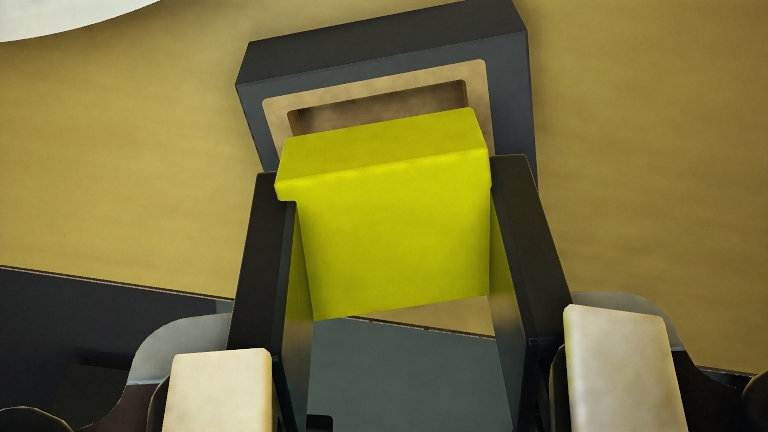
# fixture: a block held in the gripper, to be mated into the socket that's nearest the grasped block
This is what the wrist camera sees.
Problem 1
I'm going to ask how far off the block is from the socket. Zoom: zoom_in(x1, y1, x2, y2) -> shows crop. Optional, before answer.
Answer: zoom_in(190, 0, 560, 370)
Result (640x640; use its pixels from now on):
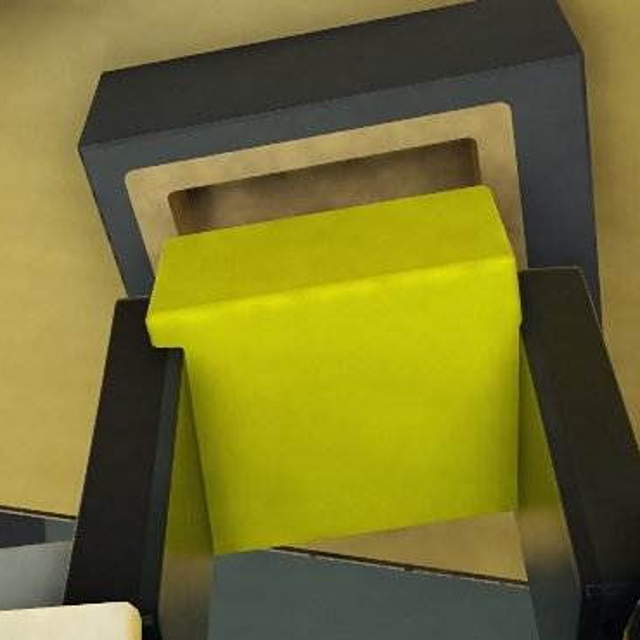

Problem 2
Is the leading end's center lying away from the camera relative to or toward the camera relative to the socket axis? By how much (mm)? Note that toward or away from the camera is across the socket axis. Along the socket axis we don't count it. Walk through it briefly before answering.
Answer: Leading end at [347, 328], socket at [342, 275]
Gap along the axis ≈ 11.2 mm
Pushed straight in, it lands at [343, 271]
Its miss has a component of 4.2 px toward the camera
Scale that way ≈ 7.96 px/mm
Offset = 4.2 / 7.96 = 0.5 mm
Answer: toward, 0.5 mm

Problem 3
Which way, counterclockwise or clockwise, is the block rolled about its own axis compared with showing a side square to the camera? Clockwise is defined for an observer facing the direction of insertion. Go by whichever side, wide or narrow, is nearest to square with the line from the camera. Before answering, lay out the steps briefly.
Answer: Across its leading end, its midline runs from [193, 353] to [502, 302]
Square to the camera, that would run from [190, 338] to [503, 317]
So it's rolled about 6° counterclockwise
Answer: counterclockwise

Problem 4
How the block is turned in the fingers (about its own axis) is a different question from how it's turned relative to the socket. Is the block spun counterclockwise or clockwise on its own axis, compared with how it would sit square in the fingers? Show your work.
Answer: Across its leading end, its midline runs from [193, 353] to [502, 302]
Square in the fingers, that would run from [190, 339] to [503, 317]
So it's rolled about 6° counterclockwise
Answer: counterclockwise

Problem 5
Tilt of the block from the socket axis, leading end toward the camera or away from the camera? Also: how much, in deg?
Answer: away, 6 degrees

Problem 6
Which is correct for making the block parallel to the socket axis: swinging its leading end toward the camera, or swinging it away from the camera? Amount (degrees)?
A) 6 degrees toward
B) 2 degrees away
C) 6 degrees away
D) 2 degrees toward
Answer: A

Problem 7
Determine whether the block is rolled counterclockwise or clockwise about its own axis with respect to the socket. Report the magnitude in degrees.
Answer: clockwise, 1 degree

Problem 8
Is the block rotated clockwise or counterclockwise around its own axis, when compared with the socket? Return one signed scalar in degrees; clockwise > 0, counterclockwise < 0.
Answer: +1
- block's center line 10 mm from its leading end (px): [350, 377]
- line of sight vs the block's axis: 28 degrees
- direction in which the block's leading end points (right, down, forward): [-0.02, -0.50, 0.87]
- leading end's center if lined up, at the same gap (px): [346, 332]
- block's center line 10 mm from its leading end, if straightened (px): [350, 387]
